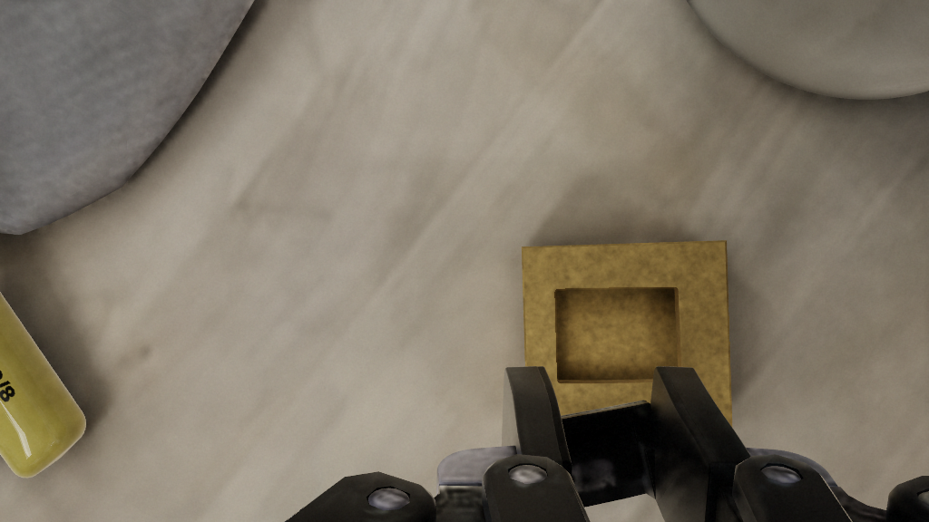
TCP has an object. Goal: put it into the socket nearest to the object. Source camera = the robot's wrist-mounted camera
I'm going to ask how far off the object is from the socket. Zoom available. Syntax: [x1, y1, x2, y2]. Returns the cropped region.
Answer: [460, 152, 830, 522]
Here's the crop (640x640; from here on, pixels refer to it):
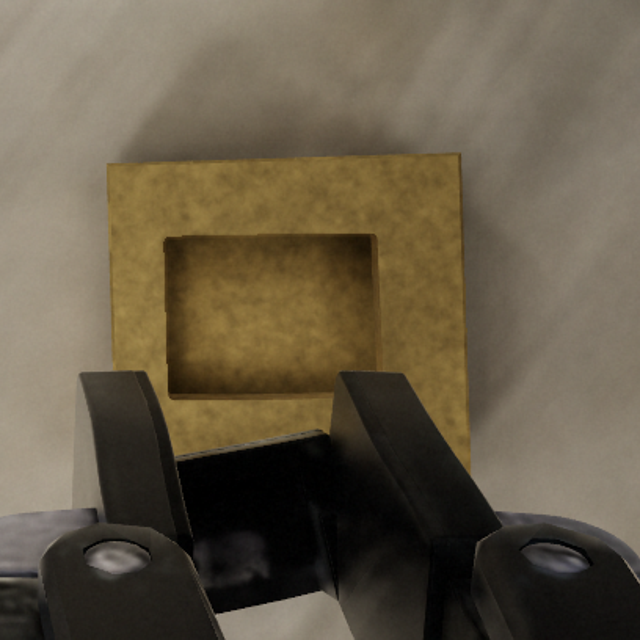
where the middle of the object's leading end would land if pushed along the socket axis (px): (219, 474)
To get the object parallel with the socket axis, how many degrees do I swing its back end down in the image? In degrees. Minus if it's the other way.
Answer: 1
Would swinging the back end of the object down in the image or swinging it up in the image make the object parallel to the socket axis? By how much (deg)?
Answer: down, 1°
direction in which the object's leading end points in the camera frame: [-0.04, 0.02, 1.00]
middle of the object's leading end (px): (232, 525)
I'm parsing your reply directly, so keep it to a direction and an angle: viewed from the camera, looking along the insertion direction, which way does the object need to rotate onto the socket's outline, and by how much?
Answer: clockwise 10°
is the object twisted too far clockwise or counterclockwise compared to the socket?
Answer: counterclockwise
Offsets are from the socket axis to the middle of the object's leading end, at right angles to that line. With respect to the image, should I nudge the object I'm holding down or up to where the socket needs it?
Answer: up
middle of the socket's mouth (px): (273, 316)
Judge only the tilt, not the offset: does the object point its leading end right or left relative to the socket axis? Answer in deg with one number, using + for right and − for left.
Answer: -7
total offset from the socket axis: 21 mm
